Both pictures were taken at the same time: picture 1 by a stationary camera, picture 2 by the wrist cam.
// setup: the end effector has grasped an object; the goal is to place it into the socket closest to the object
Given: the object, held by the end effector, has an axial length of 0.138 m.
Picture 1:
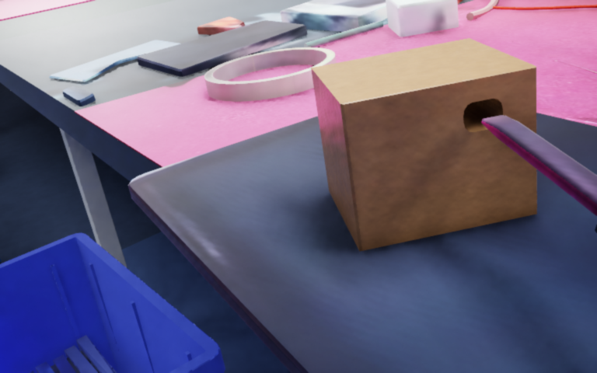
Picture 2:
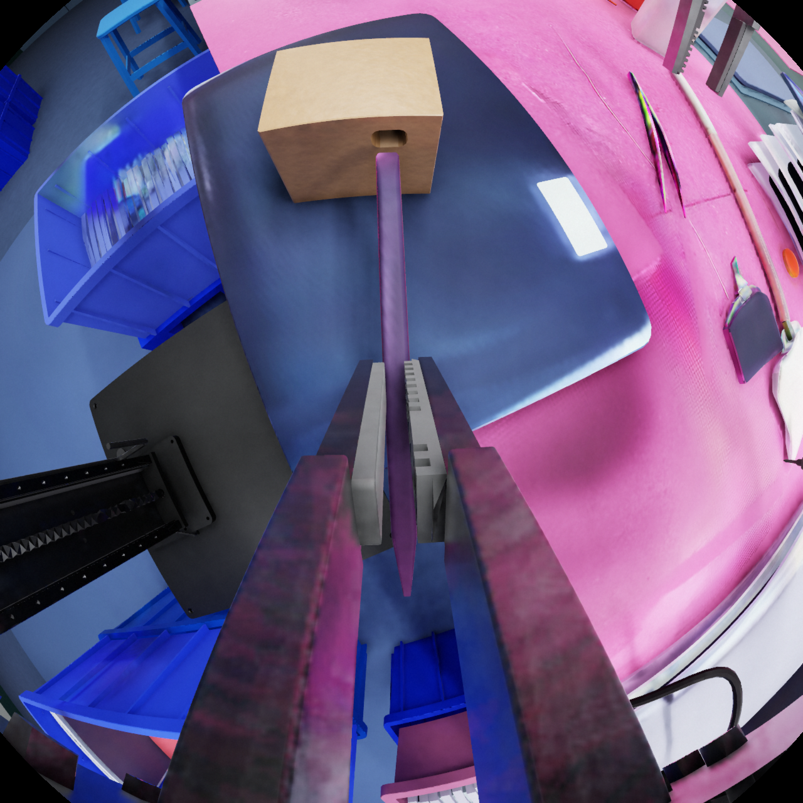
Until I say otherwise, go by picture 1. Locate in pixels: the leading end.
(492, 118)
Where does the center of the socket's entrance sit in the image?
(483, 115)
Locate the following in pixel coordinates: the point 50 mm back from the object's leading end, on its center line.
(591, 190)
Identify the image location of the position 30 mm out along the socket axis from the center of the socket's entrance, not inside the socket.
(532, 148)
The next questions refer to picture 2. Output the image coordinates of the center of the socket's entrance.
(389, 138)
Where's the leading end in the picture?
(387, 153)
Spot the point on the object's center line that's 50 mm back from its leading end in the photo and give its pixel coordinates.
(393, 297)
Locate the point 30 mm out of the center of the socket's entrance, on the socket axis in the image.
(393, 210)
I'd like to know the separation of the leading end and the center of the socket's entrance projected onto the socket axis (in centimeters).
0.83 cm
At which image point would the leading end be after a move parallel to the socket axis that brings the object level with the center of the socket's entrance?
(386, 135)
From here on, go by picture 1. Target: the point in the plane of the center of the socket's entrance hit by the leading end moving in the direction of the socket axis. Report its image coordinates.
(480, 110)
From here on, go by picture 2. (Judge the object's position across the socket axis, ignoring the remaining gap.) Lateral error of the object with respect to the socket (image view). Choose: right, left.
Left
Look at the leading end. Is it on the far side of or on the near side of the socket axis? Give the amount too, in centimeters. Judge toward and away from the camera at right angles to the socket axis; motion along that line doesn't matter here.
Near side, 0.18 cm
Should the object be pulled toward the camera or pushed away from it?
pushed
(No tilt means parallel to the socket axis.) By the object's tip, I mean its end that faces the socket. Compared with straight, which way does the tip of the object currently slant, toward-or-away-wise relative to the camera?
Toward the camera
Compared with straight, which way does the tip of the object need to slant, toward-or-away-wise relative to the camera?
Away from the camera
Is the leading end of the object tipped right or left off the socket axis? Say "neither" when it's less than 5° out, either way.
neither
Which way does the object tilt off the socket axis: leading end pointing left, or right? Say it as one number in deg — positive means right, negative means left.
0
